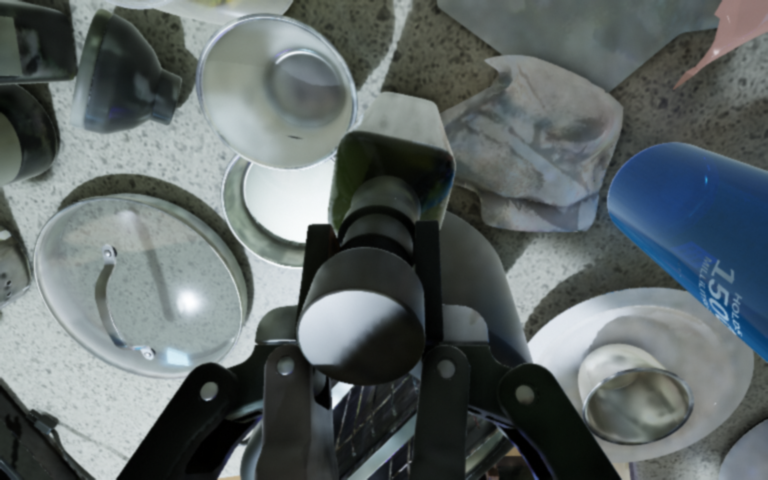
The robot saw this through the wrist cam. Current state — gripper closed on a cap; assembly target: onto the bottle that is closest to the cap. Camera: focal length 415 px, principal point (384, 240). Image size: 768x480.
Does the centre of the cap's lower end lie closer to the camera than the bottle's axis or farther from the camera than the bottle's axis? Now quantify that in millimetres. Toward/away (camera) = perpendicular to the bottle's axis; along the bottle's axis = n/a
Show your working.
Leading end at (368, 292), bottle at (373, 269)
Gap along the axis ≈ 19.7 mm
Pushed straight on, it lands at (375, 259)
Its miss has a component of 9.7 px closer to the camera
Scale that way ≈ 2.78 px/mm
Offset = 9.7 / 2.78 = 3.5 mm
=> Closer, 3.5 mm

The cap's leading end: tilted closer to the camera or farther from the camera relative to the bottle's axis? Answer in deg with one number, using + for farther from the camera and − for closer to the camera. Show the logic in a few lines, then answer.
Leading end at (368, 292)
10 mm back along its center line: (364, 316)
If it were straight, that would be at (363, 314)
The difference has a component of 2.5 px farther from the camera
At about 3.3 px/mm, that's 2.5 / 3.3 = 0.8 mm
Its back end leans asin(0.8 / 10) = 5° that way, so its leading end points closer to the camera
=> -5

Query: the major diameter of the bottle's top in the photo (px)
77 px

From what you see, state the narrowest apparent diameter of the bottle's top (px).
67 px

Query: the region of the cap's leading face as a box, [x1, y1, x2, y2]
[313, 245, 423, 334]

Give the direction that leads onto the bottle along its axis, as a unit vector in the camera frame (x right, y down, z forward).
[0.08, -0.41, 0.91]
